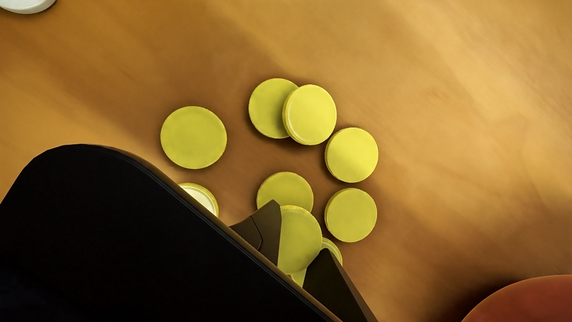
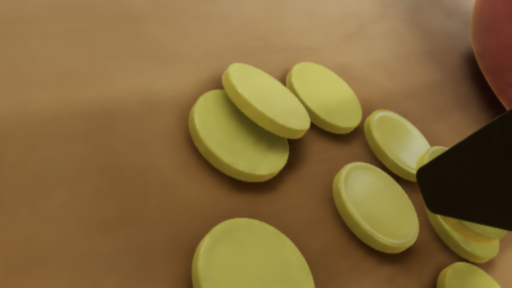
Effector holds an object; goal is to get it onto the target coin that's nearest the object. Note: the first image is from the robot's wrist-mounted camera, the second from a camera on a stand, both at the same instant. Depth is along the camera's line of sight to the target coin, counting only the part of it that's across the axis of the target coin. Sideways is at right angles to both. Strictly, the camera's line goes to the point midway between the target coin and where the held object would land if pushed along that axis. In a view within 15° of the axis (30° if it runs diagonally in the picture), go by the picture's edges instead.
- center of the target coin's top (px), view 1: [286, 201]
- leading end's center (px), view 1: [287, 238]
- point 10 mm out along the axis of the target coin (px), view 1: [289, 206]
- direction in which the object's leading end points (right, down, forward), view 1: [-0.18, -0.06, 0.98]
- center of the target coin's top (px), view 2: [380, 202]
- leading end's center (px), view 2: [456, 196]
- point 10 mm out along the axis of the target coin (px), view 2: [404, 182]
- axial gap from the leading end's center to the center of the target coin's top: 0.0165 m
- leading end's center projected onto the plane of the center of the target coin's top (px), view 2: [413, 227]
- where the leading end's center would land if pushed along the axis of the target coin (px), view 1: [281, 224]
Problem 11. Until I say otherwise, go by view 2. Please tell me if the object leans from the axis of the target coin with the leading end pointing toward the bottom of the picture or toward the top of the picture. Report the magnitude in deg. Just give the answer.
0 degrees
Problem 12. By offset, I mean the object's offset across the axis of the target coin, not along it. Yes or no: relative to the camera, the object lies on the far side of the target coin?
Yes
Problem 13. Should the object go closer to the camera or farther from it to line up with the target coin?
Closer
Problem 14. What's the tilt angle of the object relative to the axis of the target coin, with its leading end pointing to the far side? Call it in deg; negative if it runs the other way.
0
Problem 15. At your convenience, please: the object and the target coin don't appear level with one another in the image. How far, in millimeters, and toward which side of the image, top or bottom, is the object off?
Toward the bottom, 10.9 mm
